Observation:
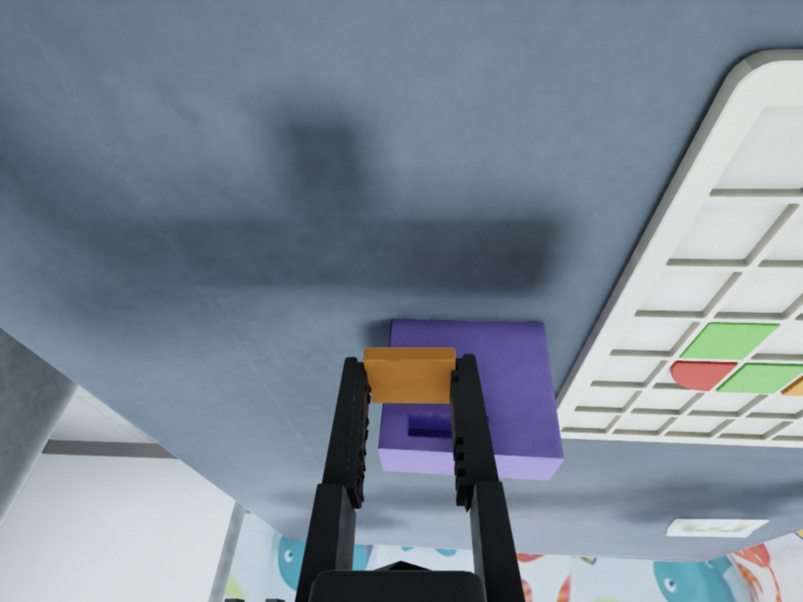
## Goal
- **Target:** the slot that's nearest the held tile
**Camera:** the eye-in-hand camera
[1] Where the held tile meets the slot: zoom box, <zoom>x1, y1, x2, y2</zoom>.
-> <zoom>320, 240, 610, 530</zoom>
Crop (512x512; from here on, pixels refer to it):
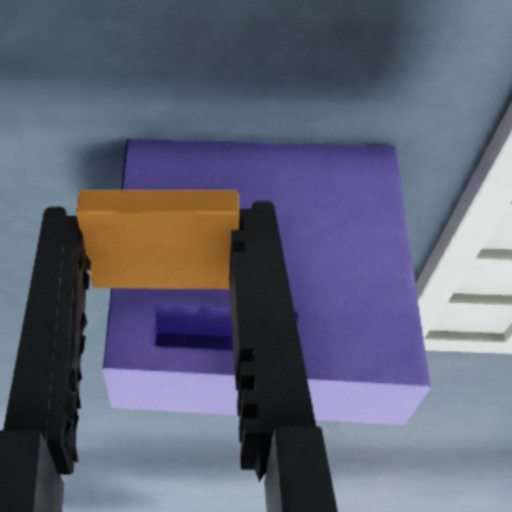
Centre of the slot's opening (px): (225, 328)
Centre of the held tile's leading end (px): (163, 278)
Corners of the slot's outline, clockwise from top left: (153, 304), (298, 311), (300, 353), (150, 346)
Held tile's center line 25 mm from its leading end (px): (157, 204)
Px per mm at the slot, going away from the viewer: 4.5
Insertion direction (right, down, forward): [0.05, 0.61, 0.79]
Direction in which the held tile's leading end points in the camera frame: [0.06, 0.64, 0.77]

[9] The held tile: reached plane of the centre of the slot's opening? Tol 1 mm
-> No
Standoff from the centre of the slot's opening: 26.2 mm
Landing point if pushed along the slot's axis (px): (167, 333)

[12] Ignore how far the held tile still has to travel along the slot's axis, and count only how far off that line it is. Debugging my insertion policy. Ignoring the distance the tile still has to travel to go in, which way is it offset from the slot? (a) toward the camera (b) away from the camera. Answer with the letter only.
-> a

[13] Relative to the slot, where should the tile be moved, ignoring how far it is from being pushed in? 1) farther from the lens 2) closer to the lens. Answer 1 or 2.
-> 1

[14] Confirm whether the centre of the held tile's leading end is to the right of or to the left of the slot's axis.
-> Left

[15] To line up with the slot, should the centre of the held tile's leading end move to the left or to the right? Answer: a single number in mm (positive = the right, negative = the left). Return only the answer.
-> 12.3

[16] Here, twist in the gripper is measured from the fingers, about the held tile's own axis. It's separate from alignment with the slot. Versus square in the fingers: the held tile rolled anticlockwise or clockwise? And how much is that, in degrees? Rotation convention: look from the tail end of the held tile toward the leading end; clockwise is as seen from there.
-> Clockwise, 2°

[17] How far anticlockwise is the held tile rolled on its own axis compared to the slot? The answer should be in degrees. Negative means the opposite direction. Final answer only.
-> 2

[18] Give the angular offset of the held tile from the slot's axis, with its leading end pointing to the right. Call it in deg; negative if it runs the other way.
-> 1
